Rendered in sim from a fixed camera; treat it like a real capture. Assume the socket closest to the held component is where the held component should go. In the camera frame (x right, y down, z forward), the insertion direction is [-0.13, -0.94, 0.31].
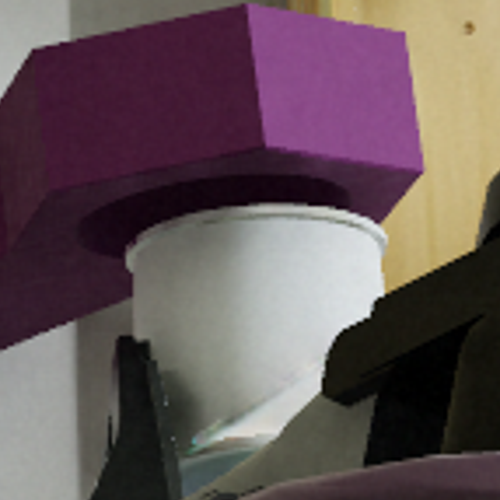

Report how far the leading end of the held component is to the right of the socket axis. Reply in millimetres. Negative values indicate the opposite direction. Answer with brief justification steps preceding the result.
Leading end at (255, 244), socket at (213, 217)
Gap along the axis ≈ 3.2 mm
Pushed straight in, it lands at (253, 228)
Its miss has a component of 38.6 px to the right
Scale that way ≈ 5.37 px/mm
Offset = 38.6 / 5.37 = 7.2 mm
Answer: 7.2
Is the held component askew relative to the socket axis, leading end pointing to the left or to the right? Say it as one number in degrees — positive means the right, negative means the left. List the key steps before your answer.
Leading end at (255, 244)
30 mm back along its center line: (264, 398)
If it were straight, that would be at (275, 398)
The difference has a component of 11.5 px to the left
At about 5.39 px/mm, that's 11.5 / 5.39 = 2.1 mm
Its back end leans asin(2.1 / 30) = 4° that way, so its leading end points to the right
Answer: 4
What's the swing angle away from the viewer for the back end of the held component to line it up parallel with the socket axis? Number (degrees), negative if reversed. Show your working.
If it were straight, the held component would be seen about 74° from end-on
It's seen about 72° from end-on
Its back end leans 74 - 72 = 2° toward the viewer, so its leading end points away from the viewer
Answer: 2
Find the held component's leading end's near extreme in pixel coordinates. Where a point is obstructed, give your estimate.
(250, 204)
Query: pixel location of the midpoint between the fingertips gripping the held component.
(271, 354)
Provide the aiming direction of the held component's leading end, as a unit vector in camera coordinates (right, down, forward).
[-0.06, -0.94, 0.33]
